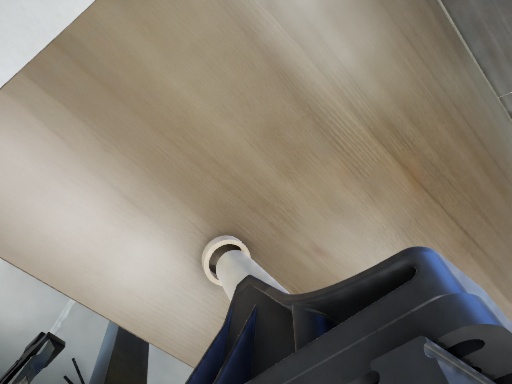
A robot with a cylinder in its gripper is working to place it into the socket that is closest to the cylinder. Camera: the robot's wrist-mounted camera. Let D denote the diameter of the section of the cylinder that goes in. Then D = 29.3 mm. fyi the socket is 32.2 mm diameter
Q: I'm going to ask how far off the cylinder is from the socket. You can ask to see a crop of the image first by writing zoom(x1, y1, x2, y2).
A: zoom(180, 210, 280, 310)
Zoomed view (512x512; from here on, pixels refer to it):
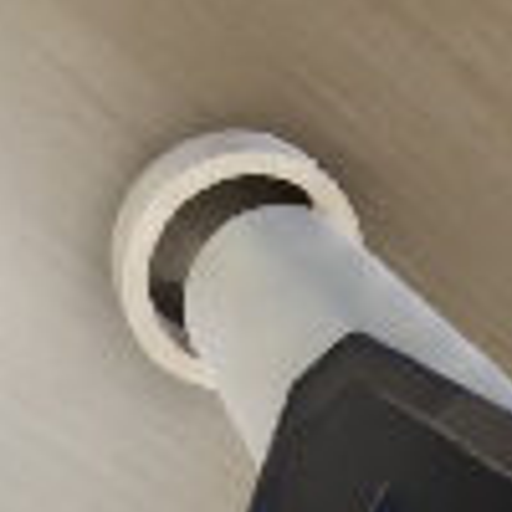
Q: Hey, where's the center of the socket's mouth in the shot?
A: [246, 271]
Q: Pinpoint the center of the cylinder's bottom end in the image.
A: [275, 295]
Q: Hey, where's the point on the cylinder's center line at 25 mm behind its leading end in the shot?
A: [316, 349]
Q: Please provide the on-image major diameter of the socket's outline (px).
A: 203 px
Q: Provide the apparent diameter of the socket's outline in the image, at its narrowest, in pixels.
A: 181 px
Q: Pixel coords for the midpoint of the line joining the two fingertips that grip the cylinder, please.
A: [433, 416]
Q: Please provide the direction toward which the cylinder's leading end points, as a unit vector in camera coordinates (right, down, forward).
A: [-0.31, -0.04, 0.95]
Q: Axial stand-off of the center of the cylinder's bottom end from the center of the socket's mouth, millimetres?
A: 11.5 mm
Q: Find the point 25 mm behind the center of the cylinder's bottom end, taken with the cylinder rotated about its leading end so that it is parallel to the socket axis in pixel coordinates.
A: [319, 356]
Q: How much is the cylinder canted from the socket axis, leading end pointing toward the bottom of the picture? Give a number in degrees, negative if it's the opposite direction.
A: 2
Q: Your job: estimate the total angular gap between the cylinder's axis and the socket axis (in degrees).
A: 3°
